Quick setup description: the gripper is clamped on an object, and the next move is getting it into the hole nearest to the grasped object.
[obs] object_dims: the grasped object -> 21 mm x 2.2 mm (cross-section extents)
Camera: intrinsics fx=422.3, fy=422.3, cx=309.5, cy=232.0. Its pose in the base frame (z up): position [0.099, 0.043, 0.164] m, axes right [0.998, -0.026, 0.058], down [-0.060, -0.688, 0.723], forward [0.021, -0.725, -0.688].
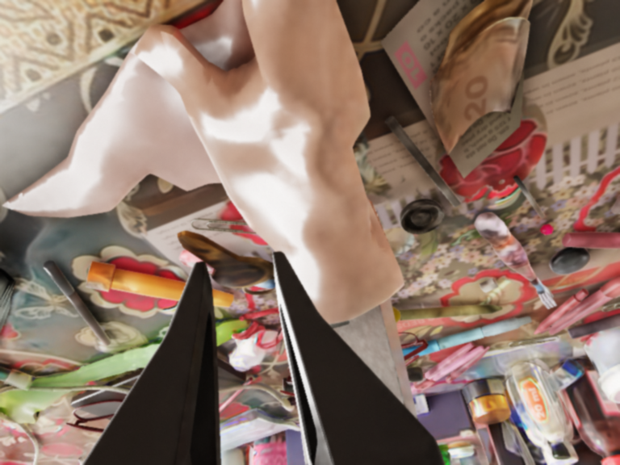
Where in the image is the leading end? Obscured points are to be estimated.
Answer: (273, 291)

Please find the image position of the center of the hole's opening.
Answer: (330, 326)

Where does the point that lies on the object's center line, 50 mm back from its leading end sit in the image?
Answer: (193, 241)

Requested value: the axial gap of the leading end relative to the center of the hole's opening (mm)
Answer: 79.3 mm

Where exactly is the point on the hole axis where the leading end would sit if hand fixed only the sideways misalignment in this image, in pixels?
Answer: (264, 284)

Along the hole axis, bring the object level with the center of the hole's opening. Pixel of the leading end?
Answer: (336, 331)

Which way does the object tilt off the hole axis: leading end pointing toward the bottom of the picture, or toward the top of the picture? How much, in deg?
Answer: 0.0°

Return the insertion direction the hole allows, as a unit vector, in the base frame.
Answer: [0.35, -0.89, -0.28]

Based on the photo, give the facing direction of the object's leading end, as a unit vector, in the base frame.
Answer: [0.36, -0.89, -0.28]

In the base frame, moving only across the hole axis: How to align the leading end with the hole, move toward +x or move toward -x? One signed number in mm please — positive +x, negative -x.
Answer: -3.2

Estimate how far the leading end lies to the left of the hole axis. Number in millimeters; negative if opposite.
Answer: -3.6

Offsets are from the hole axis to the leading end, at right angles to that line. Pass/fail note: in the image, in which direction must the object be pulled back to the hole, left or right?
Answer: Left

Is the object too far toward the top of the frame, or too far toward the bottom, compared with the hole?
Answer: Too far toward the bottom

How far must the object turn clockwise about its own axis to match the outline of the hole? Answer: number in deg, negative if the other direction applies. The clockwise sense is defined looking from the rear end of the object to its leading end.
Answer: 1.2

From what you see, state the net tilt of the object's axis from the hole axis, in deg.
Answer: 0.7°
